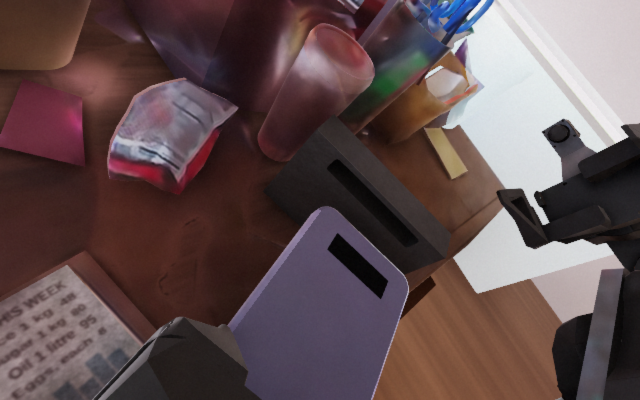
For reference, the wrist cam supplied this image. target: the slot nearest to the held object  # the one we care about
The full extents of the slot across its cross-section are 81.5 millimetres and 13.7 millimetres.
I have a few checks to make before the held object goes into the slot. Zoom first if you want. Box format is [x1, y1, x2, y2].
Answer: [110, 30, 480, 400]
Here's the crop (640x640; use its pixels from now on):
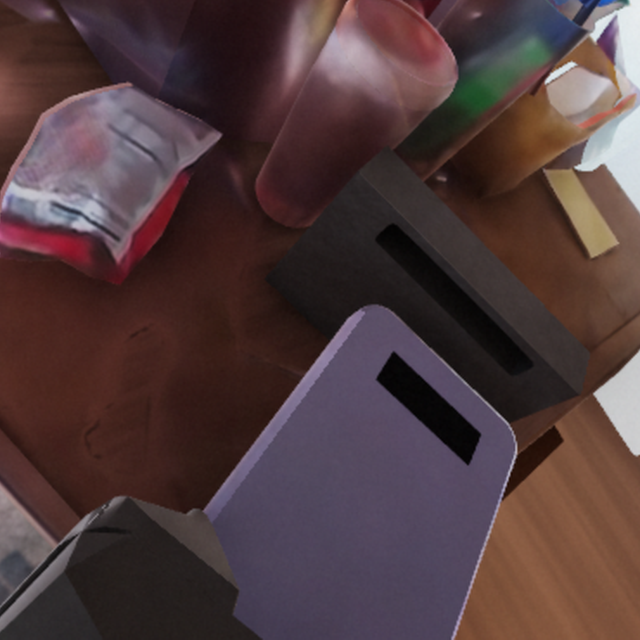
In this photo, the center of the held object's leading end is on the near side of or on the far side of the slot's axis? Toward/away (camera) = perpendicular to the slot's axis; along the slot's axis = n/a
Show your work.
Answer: Leading end at (442,370), slot at (455,302)
Gap along the axis ≈ 27.7 mm
Pushed straight in, it lands at (465,326)
Its miss has a component of 16.6 px to the far side
Scale that way ≈ 1.87 px/mm
Offset = 16.6 / 1.87 = 8.9 mm
So: Far side
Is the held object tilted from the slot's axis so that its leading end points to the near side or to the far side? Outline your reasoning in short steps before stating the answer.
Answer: If it were straight, the held object would be seen about 47° from end-on
It's seen about 52° from end-on
Its back end leans 52 - 47 = 5° to the far side, so its leading end points to the near side
So: Near side
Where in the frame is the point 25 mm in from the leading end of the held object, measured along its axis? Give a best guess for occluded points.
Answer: (415,420)
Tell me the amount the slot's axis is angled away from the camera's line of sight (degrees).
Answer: 40
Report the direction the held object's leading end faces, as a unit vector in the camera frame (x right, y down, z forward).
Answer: [0.46, -0.60, 0.65]
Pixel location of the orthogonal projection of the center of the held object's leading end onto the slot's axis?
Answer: (430,344)
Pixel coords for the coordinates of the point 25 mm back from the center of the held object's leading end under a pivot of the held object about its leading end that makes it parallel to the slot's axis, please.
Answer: (417,417)
